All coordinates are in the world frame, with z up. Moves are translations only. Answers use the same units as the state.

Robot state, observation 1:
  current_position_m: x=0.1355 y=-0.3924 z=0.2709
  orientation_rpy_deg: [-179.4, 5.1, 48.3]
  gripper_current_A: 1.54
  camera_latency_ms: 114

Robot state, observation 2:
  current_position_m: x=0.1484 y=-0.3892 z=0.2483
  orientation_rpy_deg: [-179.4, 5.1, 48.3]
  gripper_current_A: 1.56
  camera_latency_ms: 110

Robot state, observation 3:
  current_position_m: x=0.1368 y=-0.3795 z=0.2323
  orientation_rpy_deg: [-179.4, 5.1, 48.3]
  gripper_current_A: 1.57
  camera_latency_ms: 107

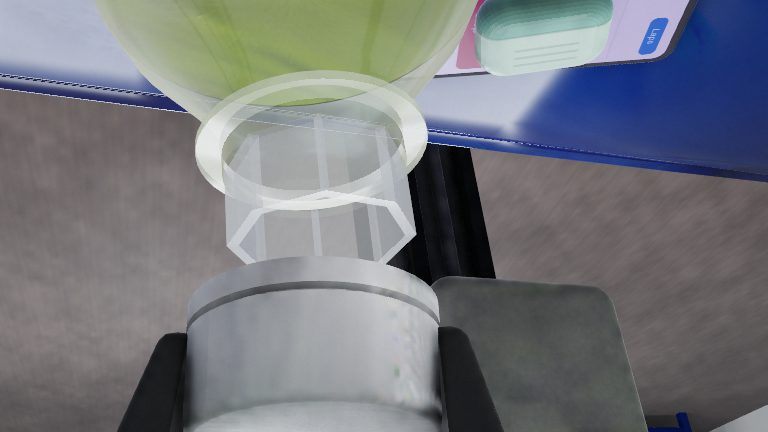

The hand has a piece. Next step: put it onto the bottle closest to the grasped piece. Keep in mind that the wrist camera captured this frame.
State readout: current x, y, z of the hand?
x=0.1368 y=-0.3795 z=0.2323
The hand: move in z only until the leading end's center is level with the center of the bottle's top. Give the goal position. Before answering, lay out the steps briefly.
Now at x=0.1368 y=-0.3795 z=0.2323
Move by x=0.0000 y=0.0000 z=-0.0102
x: 0.1368 + 0.0000 = 0.1368
y: -0.3795 + 0.0000 = -0.3795
z: 0.2323 - 0.0102 = 0.2221
So: x=0.1368 y=-0.3795 z=0.2221
